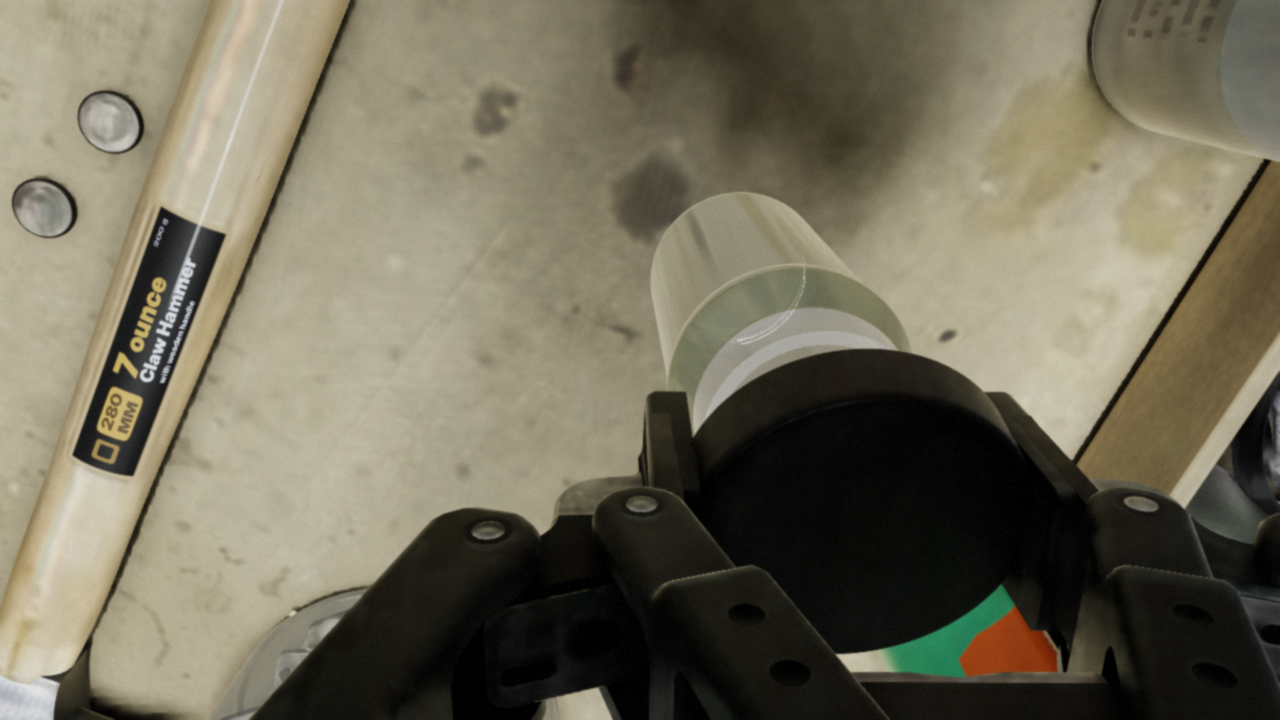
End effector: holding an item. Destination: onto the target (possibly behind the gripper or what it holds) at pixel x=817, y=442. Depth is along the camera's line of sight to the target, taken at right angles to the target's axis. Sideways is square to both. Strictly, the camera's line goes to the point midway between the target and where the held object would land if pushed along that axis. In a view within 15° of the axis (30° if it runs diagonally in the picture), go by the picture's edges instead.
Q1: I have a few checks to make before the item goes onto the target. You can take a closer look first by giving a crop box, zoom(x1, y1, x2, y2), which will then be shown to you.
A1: zoom(570, 180, 1080, 690)
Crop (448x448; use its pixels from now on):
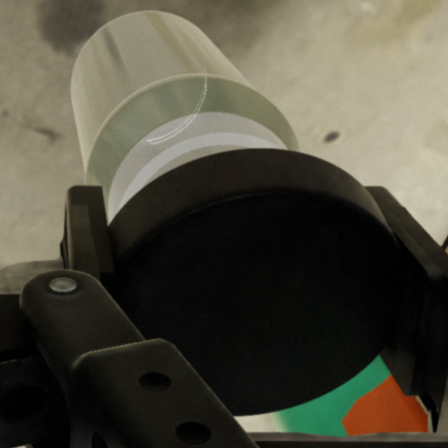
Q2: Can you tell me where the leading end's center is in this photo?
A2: [239, 269]
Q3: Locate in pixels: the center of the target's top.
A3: [217, 230]
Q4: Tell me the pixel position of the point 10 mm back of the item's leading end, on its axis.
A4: [251, 310]
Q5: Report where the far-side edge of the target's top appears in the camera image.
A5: [257, 310]
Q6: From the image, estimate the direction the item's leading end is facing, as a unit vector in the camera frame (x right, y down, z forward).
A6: [-0.03, -0.56, 0.83]
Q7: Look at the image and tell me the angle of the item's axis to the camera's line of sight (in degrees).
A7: 43.0 deg
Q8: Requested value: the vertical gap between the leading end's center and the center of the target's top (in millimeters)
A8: 20.9 mm
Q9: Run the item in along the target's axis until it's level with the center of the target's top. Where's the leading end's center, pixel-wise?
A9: [213, 217]
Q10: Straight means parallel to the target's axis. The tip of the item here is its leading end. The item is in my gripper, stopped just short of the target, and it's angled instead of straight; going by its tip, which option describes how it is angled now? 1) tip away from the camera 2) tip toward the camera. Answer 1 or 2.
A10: 2
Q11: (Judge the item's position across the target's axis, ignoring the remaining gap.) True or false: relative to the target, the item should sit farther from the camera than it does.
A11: True
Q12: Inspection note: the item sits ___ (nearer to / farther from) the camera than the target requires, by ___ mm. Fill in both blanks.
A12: Nearer to, 2.9 mm
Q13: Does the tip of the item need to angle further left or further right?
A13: Further left
